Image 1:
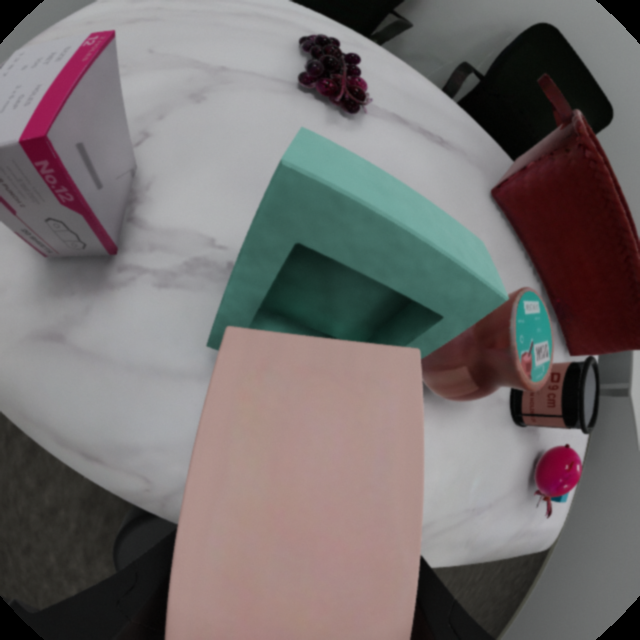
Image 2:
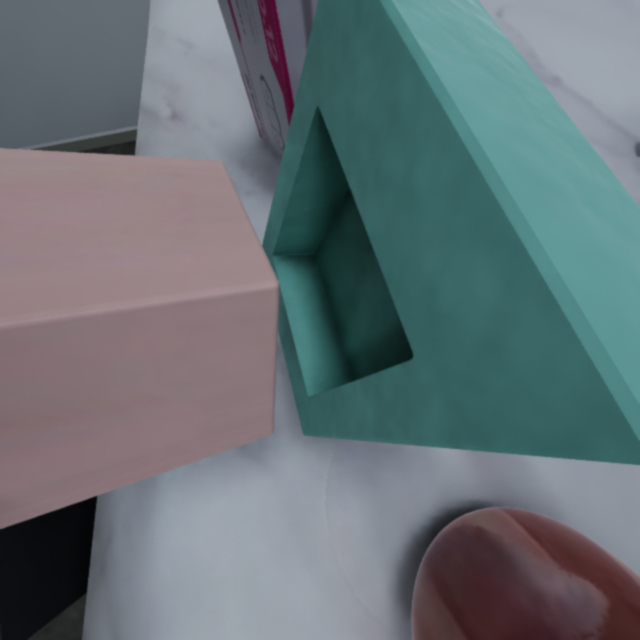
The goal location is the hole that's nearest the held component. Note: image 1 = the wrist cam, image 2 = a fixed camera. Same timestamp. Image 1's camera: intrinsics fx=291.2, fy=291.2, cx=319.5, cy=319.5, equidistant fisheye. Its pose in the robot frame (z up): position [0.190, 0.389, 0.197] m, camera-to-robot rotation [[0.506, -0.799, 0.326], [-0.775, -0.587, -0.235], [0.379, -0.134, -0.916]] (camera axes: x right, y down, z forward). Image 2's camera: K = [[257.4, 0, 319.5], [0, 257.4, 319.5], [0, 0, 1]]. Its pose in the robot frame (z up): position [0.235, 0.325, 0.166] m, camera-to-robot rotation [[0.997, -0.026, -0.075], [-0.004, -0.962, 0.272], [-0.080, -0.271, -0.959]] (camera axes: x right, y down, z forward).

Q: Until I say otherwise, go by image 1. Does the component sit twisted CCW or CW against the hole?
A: It sits twisted 24° CCW.
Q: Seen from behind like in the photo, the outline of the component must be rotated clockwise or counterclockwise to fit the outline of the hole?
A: clockwise
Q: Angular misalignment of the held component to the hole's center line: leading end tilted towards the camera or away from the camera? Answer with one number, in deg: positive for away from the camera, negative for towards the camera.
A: -3
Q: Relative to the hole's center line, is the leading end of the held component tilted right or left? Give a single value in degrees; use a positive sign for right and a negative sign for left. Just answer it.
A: 0
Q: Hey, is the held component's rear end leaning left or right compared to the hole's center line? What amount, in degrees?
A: 0°
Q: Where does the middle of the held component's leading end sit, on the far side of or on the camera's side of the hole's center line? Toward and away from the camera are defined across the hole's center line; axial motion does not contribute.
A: far side
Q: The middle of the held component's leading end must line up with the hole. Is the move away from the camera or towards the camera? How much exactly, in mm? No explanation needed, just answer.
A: 8 mm towards
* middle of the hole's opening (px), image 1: (336, 329)
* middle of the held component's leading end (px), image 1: (319, 376)
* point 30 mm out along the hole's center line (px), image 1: (330, 400)
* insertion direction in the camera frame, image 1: [0.09, -0.78, 0.62]
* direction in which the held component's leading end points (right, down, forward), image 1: [0.10, -0.81, 0.57]
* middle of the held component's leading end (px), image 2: (249, 300)
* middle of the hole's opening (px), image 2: (311, 284)
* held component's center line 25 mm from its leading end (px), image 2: (153, 314)
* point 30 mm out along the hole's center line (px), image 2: (201, 293)
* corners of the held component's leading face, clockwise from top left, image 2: (223, 159), (282, 283), (274, 435), (238, 306)
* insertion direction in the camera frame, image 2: [0.90, -0.14, 0.41]
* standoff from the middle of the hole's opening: 17 mm
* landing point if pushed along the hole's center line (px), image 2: (302, 295)
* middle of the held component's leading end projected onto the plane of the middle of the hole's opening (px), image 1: (323, 339)
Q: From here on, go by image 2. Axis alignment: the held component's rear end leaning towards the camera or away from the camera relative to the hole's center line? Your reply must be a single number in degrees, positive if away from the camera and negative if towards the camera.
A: 2
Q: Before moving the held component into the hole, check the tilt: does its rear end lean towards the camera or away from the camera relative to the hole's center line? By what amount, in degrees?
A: 2° away
